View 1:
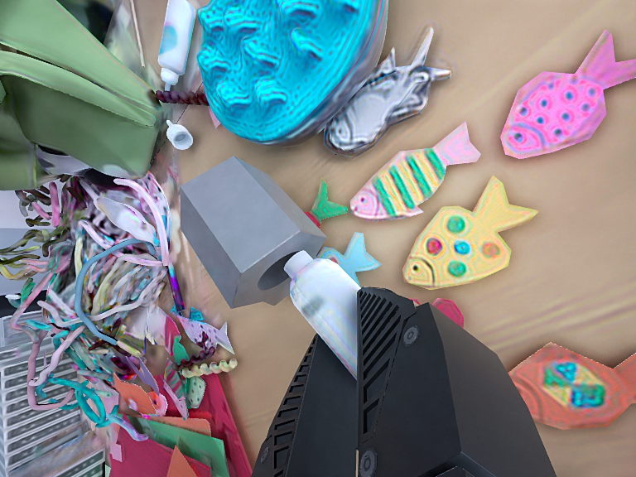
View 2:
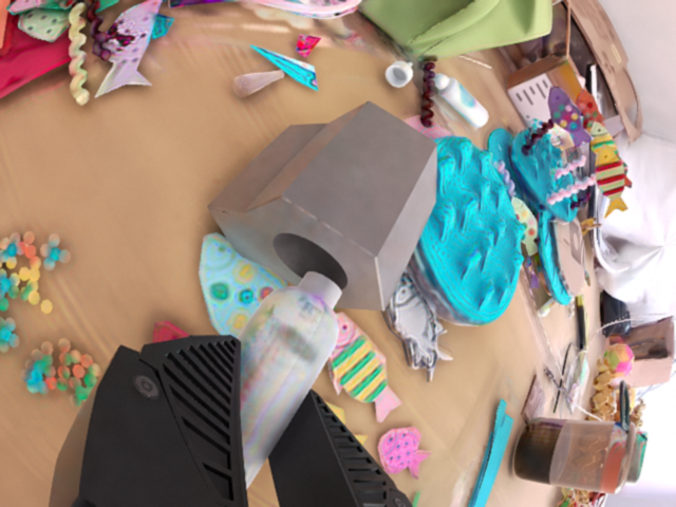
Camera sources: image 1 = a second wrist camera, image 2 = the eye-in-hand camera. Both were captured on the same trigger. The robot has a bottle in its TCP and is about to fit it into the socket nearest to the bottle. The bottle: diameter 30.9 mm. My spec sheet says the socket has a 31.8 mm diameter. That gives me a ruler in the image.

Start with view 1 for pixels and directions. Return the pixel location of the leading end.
(295,260)
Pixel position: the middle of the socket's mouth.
(282,271)
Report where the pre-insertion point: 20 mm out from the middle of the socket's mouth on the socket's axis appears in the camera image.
(303,298)
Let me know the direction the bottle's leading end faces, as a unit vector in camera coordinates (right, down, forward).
[-0.66, -0.67, 0.33]
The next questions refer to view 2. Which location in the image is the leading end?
(323,284)
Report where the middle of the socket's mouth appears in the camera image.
(308,263)
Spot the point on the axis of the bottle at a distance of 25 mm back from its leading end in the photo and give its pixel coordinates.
(288,339)
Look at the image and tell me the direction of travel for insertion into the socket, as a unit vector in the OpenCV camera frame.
[0.47, -0.74, 0.48]
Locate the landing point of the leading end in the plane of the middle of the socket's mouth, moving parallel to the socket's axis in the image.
(325,281)
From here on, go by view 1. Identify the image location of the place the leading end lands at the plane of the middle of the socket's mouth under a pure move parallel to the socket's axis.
(293,258)
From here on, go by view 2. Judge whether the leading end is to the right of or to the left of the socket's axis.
Right
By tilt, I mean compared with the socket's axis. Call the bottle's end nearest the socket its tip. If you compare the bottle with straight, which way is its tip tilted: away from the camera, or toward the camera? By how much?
Toward the camera, 2.8 degrees
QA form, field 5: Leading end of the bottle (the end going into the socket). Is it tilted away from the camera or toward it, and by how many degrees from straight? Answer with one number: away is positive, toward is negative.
-2.8°
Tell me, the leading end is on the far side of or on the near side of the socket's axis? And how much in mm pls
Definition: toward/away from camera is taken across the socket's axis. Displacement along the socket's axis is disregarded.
5 mm to the far side
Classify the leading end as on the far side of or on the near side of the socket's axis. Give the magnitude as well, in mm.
5 mm to the far side
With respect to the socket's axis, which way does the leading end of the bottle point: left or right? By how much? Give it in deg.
0.0 deg
